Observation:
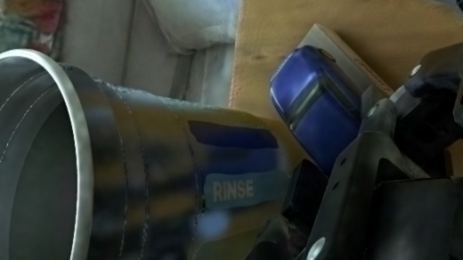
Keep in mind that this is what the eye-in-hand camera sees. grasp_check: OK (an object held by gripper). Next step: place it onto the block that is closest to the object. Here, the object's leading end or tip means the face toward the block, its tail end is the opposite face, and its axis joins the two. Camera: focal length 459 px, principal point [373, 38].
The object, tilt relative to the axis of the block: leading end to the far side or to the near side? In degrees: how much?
0°
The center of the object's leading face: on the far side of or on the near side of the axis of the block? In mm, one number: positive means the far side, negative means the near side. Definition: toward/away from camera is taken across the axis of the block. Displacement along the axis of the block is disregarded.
-2.8
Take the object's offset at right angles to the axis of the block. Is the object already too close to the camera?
Yes
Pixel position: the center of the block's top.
[347, 93]
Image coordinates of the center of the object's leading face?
[340, 115]
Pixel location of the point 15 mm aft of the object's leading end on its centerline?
[319, 113]
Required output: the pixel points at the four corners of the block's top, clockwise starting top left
[315, 21], [423, 132], [385, 178], [285, 61]
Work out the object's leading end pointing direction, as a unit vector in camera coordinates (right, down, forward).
[0.48, 0.19, 0.86]
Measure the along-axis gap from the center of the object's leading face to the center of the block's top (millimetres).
7.1
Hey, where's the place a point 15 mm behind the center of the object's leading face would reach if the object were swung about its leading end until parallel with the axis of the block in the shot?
[319, 113]
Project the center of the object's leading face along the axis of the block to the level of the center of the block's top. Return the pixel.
[348, 116]
